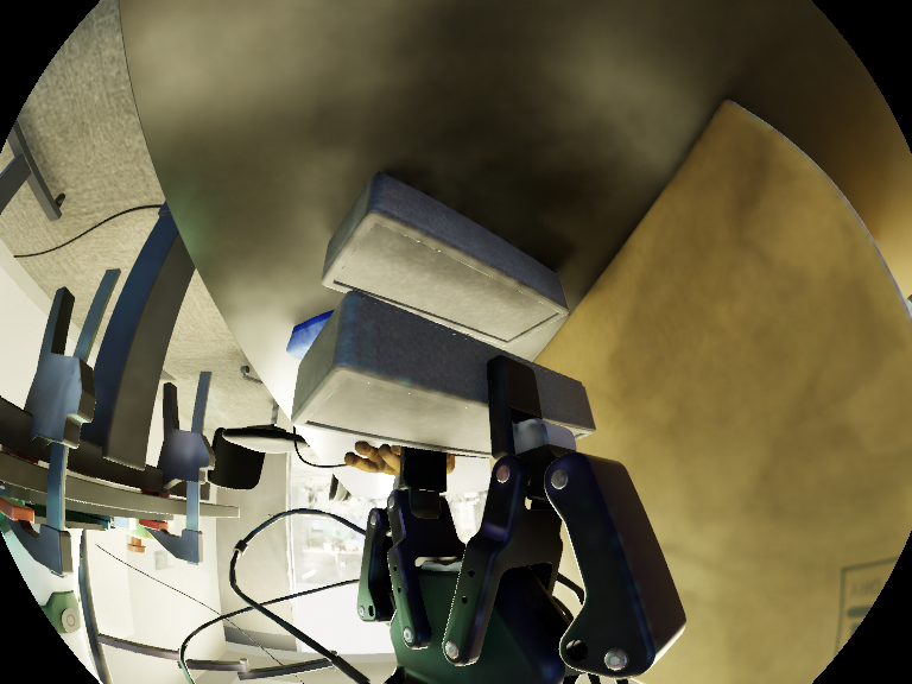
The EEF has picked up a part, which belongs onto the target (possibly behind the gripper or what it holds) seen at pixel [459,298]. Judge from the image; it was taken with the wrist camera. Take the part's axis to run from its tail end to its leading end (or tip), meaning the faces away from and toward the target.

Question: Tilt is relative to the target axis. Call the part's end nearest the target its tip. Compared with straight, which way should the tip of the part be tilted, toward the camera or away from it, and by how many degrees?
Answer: Toward the camera, 6°
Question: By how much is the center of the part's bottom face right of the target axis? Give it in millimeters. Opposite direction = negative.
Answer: -4
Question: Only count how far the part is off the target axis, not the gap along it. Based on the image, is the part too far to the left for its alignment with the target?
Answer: Yes
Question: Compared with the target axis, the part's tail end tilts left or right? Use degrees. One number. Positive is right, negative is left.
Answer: 0
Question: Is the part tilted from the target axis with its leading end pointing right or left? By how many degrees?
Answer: 0°
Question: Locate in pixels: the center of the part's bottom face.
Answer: [459, 373]
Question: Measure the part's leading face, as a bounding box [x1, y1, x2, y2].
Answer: [300, 285, 583, 416]
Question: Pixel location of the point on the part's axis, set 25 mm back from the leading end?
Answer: [464, 427]
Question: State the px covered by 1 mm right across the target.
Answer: 2.0
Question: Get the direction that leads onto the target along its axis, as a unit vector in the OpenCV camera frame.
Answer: [-0.08, -0.88, 0.46]
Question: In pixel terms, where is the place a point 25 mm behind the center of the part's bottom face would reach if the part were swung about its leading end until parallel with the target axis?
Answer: [464, 429]
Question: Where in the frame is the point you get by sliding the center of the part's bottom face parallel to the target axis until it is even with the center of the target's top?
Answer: [452, 298]
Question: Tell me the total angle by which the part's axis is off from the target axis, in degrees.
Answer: 6°
